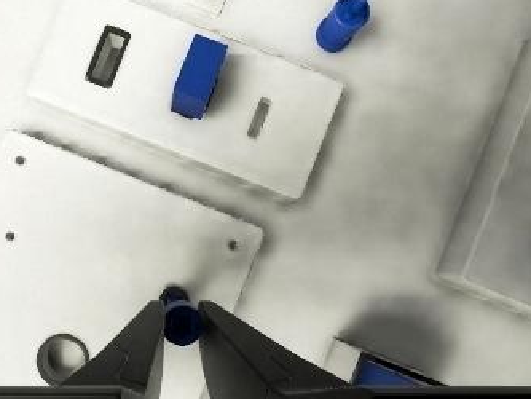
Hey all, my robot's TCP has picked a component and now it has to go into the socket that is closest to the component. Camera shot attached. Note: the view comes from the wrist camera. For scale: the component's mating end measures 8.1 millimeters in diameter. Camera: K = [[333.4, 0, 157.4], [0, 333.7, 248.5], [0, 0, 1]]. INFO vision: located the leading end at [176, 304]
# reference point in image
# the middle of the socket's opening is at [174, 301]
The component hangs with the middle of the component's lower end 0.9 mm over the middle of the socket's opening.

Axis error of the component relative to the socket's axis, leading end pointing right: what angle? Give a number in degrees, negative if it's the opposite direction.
-1

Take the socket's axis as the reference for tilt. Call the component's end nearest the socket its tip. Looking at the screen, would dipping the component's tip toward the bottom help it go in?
Yes

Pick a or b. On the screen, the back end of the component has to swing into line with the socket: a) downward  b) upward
b

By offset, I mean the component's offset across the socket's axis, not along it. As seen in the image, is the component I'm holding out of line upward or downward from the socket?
downward

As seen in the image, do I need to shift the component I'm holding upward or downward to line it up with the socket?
upward

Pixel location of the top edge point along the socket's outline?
[174, 290]

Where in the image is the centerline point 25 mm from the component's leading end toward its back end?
[181, 323]

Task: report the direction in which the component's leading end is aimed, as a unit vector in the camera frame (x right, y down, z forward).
[-0.01, -0.06, 1.00]

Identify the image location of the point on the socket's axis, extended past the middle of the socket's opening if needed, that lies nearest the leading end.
[174, 302]

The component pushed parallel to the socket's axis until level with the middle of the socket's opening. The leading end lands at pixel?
[176, 304]
